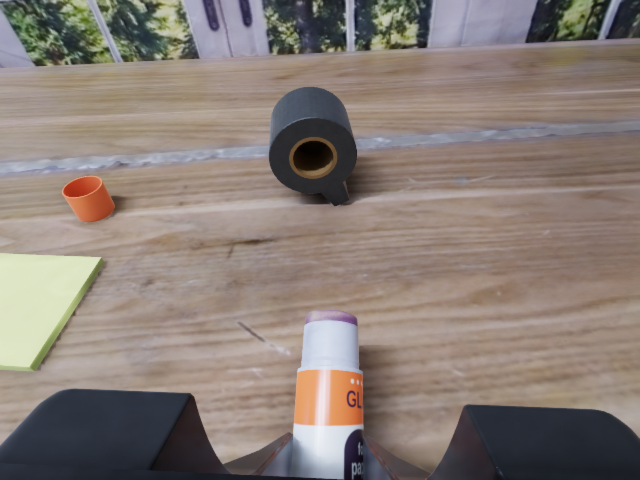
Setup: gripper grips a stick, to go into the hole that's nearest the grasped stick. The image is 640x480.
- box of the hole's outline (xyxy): [293, 140, 333, 175]

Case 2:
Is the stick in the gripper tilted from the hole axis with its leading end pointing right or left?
right

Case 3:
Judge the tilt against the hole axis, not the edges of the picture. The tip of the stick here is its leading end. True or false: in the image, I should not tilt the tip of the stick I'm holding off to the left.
False
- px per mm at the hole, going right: 1.4
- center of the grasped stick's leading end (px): (331,315)
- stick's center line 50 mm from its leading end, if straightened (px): (344,433)
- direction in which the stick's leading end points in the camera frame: [0.04, -0.88, 0.47]
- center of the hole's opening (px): (313,158)
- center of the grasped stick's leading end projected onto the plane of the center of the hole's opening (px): (313,159)
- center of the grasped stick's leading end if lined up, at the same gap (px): (330,315)
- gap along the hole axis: 129.4 mm

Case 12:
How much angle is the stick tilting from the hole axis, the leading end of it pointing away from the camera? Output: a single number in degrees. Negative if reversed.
-17

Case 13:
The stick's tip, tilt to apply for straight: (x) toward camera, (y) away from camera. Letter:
y
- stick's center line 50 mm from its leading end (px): (327,440)
